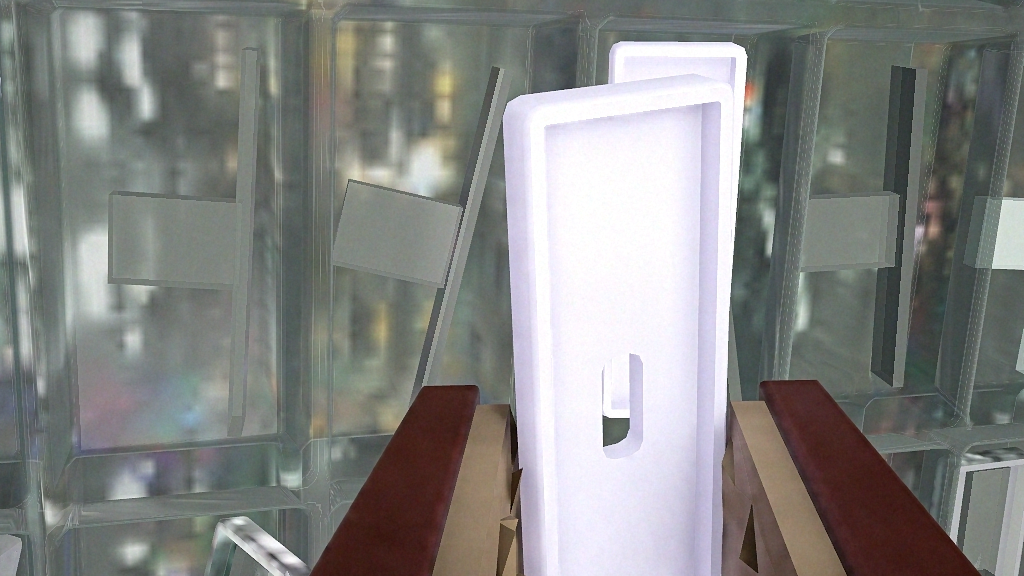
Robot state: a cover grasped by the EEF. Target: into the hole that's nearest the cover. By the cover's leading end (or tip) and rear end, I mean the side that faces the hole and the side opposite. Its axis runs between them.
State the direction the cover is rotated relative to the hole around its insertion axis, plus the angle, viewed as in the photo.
counterclockwise, 7°
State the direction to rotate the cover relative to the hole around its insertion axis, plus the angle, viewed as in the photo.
clockwise, 7°
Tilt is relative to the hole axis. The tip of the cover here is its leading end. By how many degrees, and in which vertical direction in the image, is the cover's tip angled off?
4° up
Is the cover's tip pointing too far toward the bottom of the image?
No
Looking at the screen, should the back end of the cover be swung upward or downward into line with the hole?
upward
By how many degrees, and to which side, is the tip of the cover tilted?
5° to the left
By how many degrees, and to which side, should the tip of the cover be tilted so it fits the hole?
5° to the right
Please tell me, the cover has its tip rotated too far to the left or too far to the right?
Too far to the left.
